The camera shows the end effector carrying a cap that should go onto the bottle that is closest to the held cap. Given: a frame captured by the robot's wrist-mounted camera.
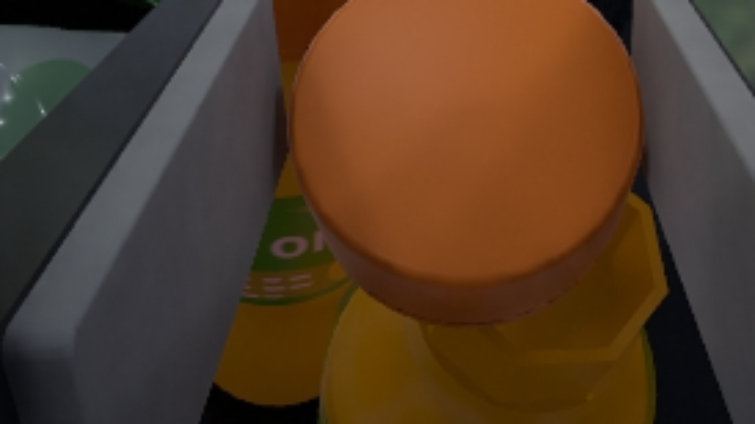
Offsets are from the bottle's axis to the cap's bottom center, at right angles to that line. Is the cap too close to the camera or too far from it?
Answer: Too far

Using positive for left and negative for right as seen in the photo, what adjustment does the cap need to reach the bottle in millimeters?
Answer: -11.4 mm

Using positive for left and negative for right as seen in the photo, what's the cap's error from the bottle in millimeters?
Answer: +11.4 mm

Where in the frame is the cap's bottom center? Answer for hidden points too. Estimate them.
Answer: [469, 172]

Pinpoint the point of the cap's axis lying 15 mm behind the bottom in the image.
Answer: [467, 117]

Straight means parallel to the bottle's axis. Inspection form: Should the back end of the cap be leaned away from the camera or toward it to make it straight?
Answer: The back end should be leaned 13° away from the camera.

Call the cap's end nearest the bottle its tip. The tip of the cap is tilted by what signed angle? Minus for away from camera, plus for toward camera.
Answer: -13°

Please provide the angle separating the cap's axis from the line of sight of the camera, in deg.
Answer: 19 degrees

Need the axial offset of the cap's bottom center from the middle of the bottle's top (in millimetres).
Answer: 7.7 mm

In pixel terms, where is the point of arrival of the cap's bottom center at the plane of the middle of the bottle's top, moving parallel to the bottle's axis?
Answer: [459, 206]

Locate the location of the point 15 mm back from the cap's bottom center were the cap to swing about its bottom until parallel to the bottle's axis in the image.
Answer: [493, 92]

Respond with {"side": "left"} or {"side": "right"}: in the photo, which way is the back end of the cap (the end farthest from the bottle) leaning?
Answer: {"side": "left"}

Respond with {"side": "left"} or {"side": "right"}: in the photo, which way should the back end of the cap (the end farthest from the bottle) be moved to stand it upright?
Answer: {"side": "right"}
